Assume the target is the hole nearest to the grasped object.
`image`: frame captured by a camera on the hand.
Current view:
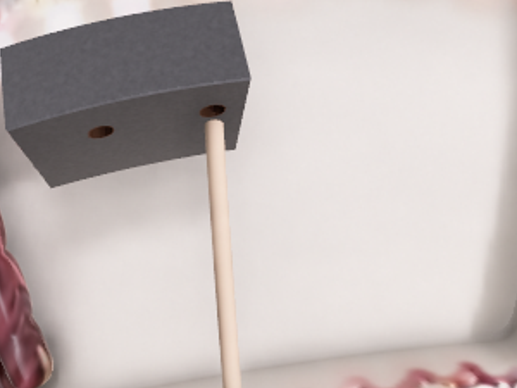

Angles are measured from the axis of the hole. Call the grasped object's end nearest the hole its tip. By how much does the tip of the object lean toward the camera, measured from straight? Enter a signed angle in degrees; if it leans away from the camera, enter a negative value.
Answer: 5°
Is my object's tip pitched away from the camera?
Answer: No.
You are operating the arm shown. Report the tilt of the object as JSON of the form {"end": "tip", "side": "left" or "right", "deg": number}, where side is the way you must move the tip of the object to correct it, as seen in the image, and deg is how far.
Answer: {"end": "tip", "side": "left", "deg": 7}
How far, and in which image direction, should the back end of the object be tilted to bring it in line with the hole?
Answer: 7° to the right
